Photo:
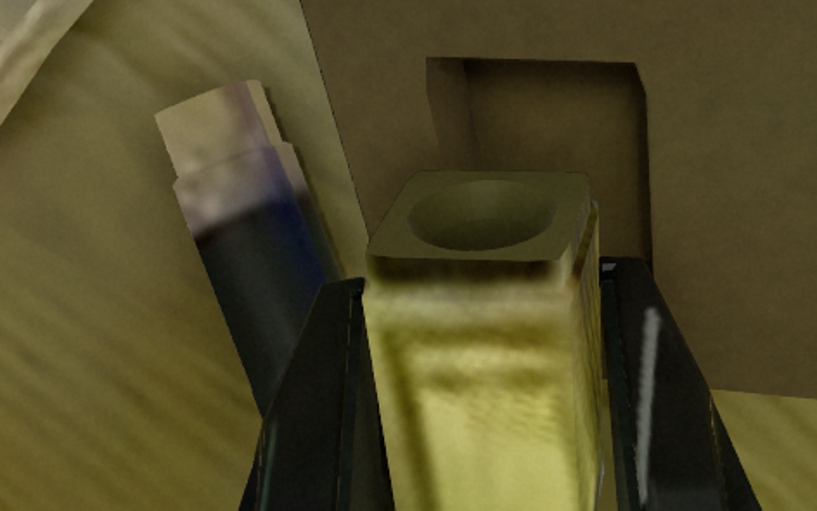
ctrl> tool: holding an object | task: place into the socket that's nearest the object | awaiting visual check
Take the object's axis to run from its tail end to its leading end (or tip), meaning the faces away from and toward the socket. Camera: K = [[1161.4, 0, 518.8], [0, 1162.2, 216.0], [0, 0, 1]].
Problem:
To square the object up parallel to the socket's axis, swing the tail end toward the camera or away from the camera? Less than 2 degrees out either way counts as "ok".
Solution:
Away
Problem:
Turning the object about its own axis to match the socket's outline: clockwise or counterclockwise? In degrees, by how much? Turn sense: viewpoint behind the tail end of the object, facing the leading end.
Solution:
0 degrees
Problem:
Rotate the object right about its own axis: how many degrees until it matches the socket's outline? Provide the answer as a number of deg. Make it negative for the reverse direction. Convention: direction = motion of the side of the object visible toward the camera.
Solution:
0
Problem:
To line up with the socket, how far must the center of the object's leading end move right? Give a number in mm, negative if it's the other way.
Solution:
0
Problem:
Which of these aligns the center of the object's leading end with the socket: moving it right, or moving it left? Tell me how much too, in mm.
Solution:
0 mm
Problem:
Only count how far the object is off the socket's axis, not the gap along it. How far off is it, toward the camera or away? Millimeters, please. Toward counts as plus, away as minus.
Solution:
-11 mm
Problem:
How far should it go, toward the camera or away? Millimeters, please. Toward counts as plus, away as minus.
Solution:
+11 mm
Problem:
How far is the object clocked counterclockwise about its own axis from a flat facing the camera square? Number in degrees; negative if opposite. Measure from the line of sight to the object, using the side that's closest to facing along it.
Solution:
18
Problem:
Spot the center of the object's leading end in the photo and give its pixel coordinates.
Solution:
[514, 319]
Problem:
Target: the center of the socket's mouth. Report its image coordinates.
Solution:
[549, 207]
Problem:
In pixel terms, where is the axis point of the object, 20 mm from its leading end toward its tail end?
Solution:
[481, 425]
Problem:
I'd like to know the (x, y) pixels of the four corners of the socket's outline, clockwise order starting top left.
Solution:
[418, 56], [644, 62], [660, 335], [476, 319]
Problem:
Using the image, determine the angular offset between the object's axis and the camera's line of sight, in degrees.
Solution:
35 degrees
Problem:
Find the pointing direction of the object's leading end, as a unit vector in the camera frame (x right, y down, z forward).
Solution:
[0.17, -0.47, 0.86]
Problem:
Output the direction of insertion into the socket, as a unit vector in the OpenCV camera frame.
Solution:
[0.22, -0.68, 0.70]
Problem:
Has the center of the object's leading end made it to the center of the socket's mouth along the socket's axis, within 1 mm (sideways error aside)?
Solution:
No
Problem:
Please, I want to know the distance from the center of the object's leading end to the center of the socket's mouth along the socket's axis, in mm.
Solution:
9 mm
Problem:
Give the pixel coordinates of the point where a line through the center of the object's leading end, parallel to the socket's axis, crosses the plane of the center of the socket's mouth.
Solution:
[530, 267]
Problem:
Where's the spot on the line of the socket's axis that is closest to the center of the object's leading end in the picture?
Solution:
[534, 259]
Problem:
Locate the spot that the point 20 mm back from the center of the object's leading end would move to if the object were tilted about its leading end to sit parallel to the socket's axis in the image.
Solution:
[474, 459]
